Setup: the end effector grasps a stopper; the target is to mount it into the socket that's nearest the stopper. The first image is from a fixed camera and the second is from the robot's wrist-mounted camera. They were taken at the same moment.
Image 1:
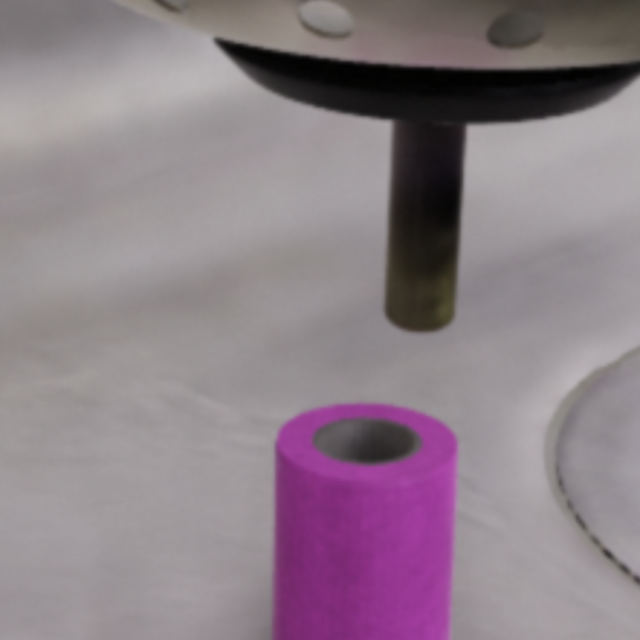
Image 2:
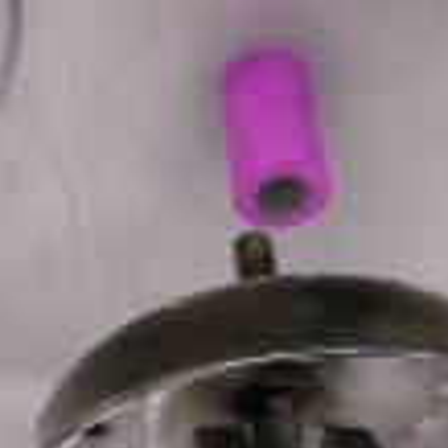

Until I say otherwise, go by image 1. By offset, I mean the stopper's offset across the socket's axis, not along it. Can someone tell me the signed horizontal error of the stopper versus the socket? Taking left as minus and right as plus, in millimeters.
+4 mm

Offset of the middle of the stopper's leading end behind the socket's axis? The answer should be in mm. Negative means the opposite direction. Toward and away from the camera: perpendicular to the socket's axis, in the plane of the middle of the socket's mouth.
+5

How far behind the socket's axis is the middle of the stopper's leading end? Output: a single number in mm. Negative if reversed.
+5
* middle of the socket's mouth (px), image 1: [367, 440]
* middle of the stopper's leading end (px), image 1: [418, 323]
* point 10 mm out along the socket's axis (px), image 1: [370, 340]
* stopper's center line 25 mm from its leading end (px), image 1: [432, 65]
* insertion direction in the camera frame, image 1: [-0.02, 0.95, 0.31]
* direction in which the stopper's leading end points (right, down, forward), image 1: [-0.03, 0.95, 0.32]
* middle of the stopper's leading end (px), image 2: [252, 240]
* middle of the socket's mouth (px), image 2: [282, 195]
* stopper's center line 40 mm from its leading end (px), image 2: [279, 443]
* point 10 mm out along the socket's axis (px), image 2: [289, 240]
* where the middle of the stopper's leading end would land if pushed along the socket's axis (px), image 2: [245, 195]
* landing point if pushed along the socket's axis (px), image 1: [415, 421]
